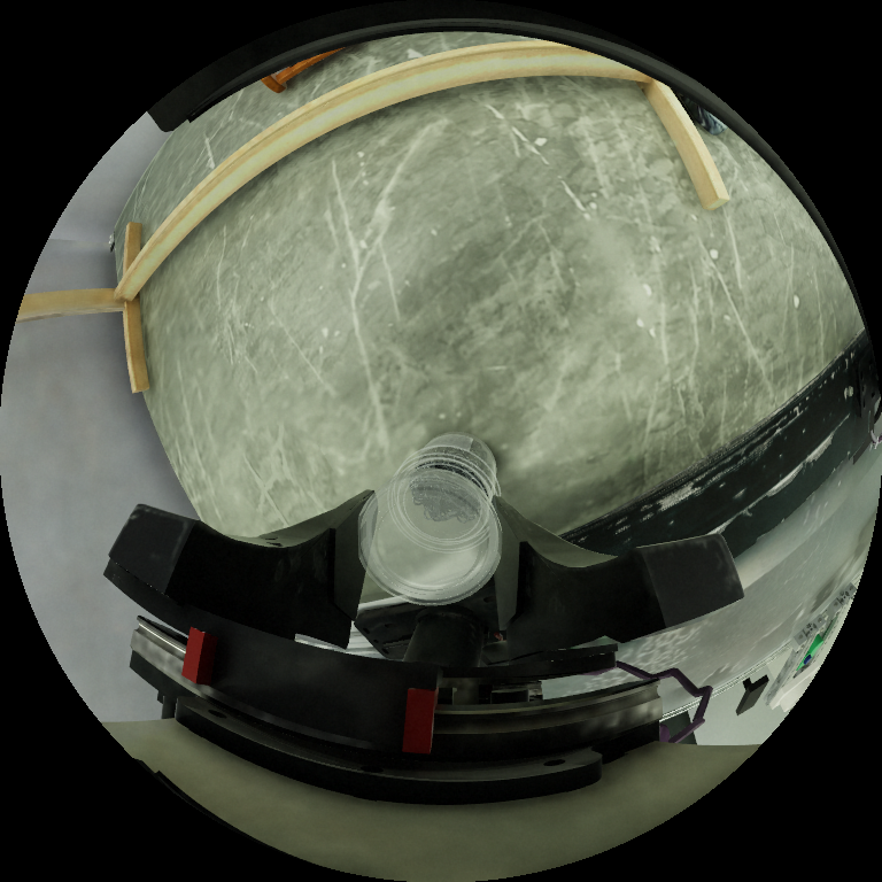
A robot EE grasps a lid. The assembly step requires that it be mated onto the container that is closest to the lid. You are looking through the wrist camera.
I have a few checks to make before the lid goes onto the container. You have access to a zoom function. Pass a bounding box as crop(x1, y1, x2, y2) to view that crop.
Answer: crop(310, 380, 560, 630)
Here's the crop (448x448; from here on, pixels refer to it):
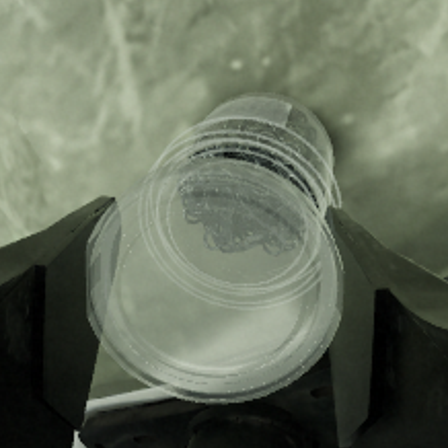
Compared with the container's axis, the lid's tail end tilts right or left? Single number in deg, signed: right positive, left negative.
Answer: 5
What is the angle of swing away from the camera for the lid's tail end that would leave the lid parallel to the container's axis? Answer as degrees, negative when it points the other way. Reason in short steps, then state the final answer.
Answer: If it were straight, the lid would be seen about 37° from end-on
It's seen about 24° from end-on
Its tail end leans 37 - 24 = 13° towards the camera, so its leading end points away from the camera
So: 13
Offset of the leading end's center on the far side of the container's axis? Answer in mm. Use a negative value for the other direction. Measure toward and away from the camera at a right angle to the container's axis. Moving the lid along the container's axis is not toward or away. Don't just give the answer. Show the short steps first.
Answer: Leading end at (214, 276), container at (235, 228)
Gap along the axis ≈ 28.9 mm
Pushed straight on, it lands at (237, 220)
Its miss has a component of 8.3 px towards the camera
Scale that way ≈ 2.99 px/mm
Offset = 8.3 / 2.99 = 2.8 mm
So: -2.8
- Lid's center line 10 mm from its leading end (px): (211, 294)
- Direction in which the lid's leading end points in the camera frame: [0.04, -0.11, 0.99]
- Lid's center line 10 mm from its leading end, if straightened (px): (204, 301)
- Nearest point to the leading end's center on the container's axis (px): (212, 285)
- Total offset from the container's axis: 2.8 mm
